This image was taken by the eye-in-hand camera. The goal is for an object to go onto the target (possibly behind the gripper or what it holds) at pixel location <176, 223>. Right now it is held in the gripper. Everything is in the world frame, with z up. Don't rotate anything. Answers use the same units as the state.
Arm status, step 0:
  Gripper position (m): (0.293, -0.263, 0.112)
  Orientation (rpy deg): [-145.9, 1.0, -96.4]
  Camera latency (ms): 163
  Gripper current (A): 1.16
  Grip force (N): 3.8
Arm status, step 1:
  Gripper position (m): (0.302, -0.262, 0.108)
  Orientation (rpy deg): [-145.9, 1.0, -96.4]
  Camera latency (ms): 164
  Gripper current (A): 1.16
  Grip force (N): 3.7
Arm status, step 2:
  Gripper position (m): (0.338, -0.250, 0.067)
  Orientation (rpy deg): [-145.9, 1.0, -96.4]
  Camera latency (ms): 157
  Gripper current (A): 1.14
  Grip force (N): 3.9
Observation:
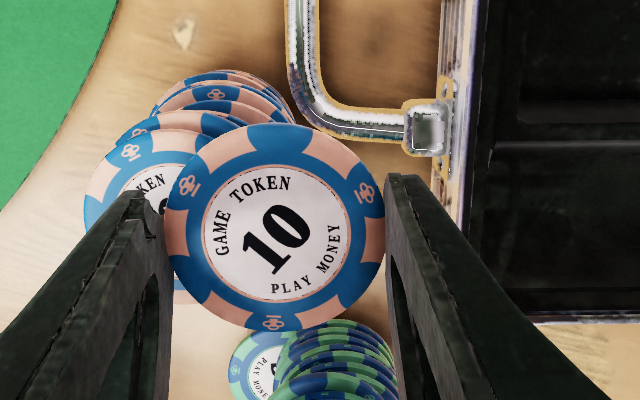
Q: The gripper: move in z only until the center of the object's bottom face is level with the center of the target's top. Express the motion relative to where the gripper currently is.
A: (0.000, 0.000, -0.015)

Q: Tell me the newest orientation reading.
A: [-145.9, 1.0, -96.4]
